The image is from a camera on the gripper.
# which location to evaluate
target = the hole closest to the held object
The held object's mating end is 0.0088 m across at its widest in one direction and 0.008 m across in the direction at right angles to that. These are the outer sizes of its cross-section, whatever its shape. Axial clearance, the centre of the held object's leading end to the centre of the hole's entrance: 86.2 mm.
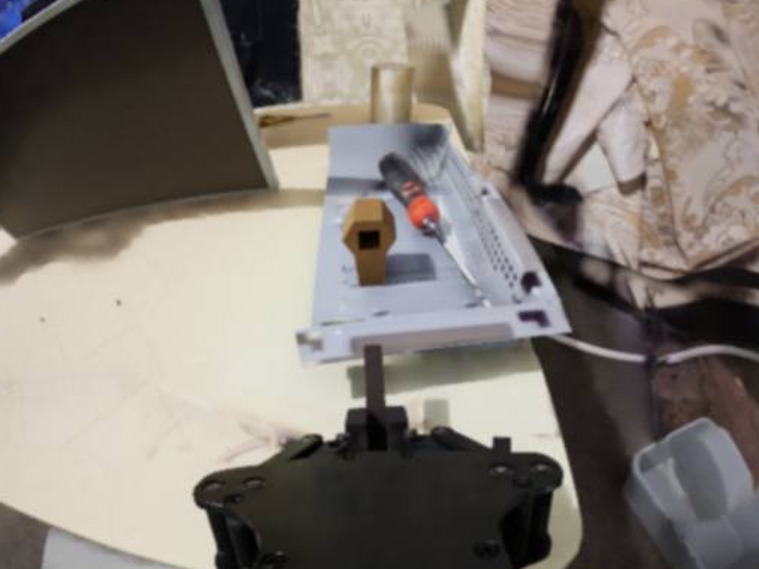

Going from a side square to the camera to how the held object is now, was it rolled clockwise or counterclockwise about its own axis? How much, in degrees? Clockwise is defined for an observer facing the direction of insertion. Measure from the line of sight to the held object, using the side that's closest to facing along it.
Unclear from this view: somewhere between 8° clockwise and 22° counterclockwise. I'd look again from closer, or from another side.
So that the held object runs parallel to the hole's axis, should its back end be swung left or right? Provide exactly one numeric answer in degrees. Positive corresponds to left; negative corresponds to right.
1
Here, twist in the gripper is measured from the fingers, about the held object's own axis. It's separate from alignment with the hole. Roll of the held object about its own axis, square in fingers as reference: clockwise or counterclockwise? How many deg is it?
Hard to tell from this view: probably between 18° clockwise and 12° counterclockwise. I'd look again from closer, or from another side.
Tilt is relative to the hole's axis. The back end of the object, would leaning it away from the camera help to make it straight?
No
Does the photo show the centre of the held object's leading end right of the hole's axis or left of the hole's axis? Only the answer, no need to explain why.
Right
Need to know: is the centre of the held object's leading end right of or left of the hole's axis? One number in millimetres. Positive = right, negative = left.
1.8
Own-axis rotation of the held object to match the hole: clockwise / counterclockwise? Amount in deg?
Unclear from this view: probably between 7° clockwise and 23° counterclockwise. I'd look again from closer, or from another side.
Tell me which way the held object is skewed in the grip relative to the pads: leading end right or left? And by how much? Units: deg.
Right, 1°
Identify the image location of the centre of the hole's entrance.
(369, 240)
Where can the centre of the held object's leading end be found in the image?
(373, 349)
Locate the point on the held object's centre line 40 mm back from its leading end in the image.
(376, 437)
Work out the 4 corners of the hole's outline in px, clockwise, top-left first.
(357, 231), (379, 230), (380, 249), (359, 250)
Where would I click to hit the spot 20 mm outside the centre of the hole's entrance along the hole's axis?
(369, 260)
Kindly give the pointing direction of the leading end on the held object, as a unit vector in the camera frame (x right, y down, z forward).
[-0.05, -0.87, 0.50]
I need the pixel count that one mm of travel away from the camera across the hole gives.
1.3
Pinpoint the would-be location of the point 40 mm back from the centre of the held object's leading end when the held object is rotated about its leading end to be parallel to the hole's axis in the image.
(374, 431)
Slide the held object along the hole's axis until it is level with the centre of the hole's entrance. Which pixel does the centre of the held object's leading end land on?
(372, 237)
